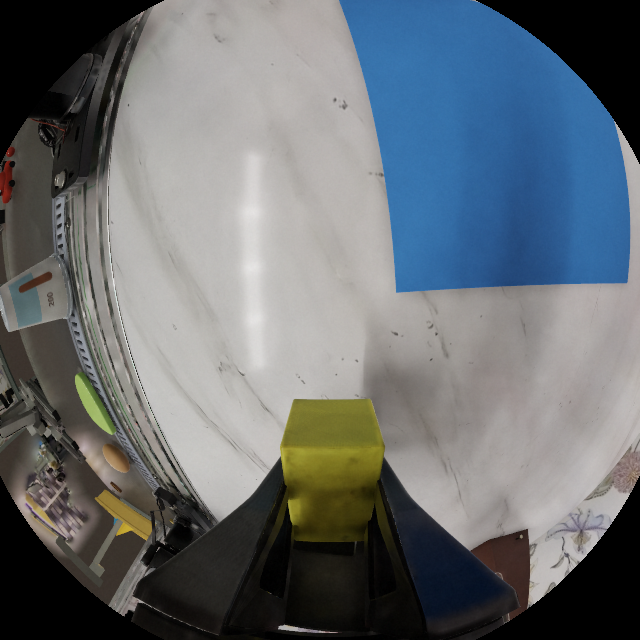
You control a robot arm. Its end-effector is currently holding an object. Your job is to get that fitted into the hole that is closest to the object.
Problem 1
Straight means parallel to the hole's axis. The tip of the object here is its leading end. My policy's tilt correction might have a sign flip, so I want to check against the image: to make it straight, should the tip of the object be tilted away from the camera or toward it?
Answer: The tip should be tilted away from the camera.
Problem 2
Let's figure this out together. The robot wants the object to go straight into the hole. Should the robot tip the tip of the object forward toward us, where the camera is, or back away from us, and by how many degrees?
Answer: Back away from us, 10 degrees.
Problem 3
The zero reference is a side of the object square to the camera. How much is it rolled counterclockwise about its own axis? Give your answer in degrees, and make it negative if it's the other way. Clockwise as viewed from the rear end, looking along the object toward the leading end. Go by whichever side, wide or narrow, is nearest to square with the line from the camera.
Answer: 1
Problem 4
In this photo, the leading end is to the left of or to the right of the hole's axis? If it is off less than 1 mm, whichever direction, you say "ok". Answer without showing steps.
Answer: Right
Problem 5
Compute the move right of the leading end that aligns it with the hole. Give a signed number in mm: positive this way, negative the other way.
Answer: -2.9
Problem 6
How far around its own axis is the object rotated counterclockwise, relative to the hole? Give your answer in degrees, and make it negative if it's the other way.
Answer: 7
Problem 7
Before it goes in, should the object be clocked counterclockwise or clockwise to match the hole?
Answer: clockwise
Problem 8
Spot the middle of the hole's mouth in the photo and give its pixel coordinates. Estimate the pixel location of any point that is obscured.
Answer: [324, 524]
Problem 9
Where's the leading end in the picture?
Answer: [330, 517]
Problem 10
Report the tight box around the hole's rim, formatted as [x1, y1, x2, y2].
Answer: [283, 494, 360, 556]
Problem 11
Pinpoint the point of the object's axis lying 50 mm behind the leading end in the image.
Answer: [332, 437]
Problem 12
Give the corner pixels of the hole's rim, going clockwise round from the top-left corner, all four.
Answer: [297, 494], [360, 500], [355, 556], [283, 546]
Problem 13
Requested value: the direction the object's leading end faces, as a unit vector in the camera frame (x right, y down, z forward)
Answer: [0.01, 0.98, 0.19]
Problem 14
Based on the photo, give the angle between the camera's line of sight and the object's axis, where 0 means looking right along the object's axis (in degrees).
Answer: 33 deg
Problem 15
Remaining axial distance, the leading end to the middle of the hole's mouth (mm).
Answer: 9.8 mm
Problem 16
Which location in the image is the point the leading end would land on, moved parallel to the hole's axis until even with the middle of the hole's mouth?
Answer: [330, 524]
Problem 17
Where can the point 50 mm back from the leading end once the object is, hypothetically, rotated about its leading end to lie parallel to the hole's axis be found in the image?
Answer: [330, 456]
